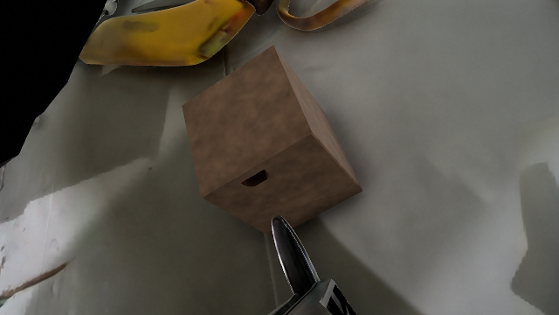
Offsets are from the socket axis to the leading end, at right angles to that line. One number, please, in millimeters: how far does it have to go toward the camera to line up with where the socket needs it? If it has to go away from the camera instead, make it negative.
-8.8 mm
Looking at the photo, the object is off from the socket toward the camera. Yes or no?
Yes
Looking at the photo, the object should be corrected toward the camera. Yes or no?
No
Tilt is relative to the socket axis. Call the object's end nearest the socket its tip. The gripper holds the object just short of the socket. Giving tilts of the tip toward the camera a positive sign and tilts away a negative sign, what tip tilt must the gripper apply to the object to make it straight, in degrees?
-15°
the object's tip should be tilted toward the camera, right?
no
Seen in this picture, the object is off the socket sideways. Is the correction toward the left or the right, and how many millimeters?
Toward the left, 2.4 mm
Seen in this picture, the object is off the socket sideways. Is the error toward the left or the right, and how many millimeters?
Toward the right, 2.4 mm
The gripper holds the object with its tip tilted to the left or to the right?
The tip is tilted to the left.
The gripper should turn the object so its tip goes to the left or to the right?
So the tip goes to the right.
